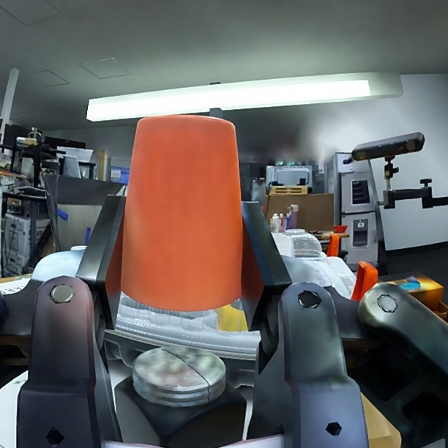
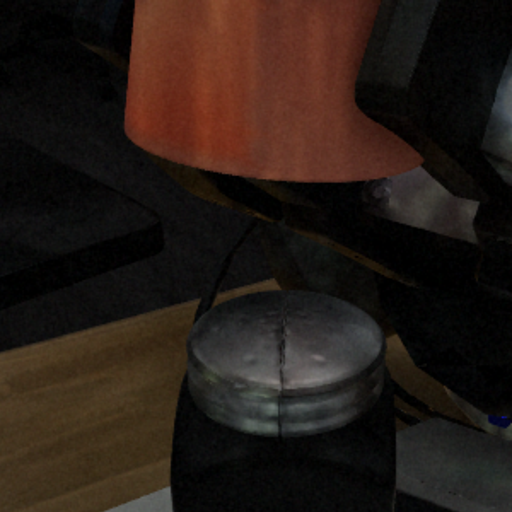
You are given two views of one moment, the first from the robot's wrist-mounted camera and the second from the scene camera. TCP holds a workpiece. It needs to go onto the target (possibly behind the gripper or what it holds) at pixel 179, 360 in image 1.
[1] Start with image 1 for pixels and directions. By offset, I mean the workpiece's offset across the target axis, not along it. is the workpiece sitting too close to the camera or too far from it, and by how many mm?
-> too far from the camera, 3.9 mm
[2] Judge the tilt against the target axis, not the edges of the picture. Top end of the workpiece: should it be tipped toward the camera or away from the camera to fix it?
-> away
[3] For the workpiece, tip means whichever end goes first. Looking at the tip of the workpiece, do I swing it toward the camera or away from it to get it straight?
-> Toward
